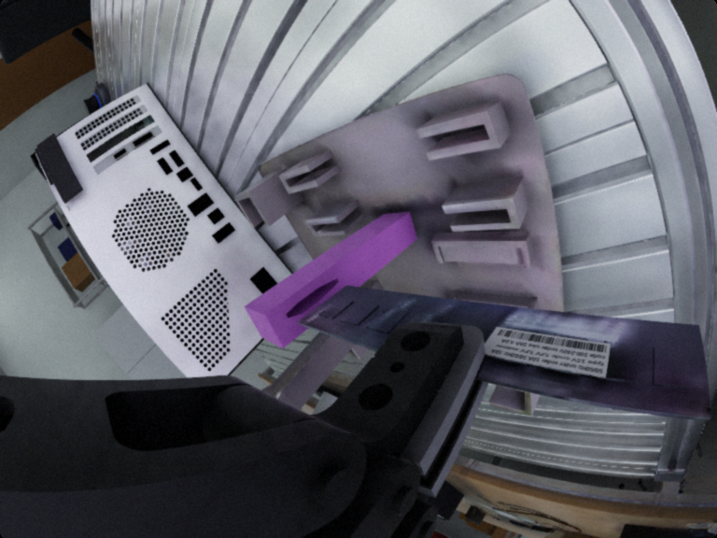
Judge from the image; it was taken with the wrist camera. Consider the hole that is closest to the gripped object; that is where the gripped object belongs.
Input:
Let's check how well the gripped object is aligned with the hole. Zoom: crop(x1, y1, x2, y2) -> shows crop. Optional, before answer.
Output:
crop(190, 80, 590, 480)
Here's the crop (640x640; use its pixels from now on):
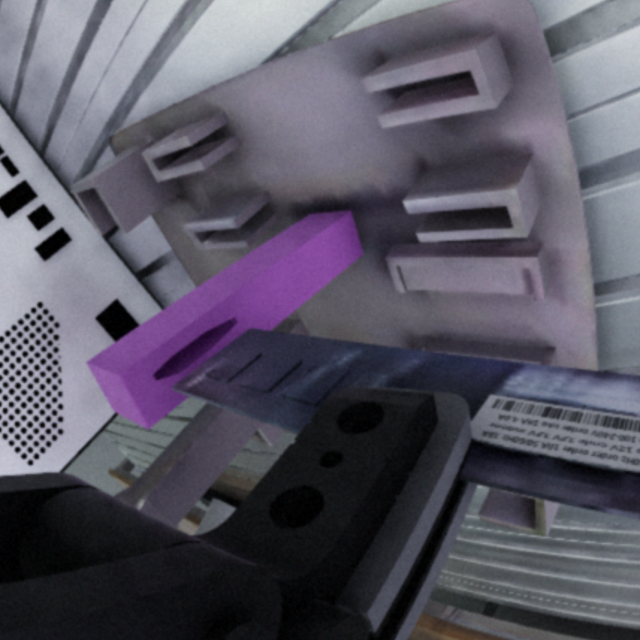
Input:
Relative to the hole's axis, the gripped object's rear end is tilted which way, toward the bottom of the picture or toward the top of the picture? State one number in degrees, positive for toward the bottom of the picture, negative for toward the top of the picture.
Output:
0.3
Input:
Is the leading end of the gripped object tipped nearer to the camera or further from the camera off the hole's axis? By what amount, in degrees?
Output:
Further, 0.3°
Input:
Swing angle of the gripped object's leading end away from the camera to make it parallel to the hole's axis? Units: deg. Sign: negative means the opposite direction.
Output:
-0.3
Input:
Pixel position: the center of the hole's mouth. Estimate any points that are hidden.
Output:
x=197, y=347
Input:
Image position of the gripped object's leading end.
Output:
x=213, y=357
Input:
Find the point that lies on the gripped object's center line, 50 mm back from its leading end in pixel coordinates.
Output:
x=370, y=392
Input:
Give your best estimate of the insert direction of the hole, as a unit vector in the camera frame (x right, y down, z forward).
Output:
[-0.69, -0.05, 0.72]
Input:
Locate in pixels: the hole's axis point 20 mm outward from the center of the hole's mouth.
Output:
x=245, y=357
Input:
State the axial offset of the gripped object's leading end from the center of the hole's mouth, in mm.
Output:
7.7 mm
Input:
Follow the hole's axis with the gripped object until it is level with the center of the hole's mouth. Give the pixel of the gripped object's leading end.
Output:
x=196, y=353
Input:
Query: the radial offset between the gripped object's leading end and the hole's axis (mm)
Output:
1.7 mm
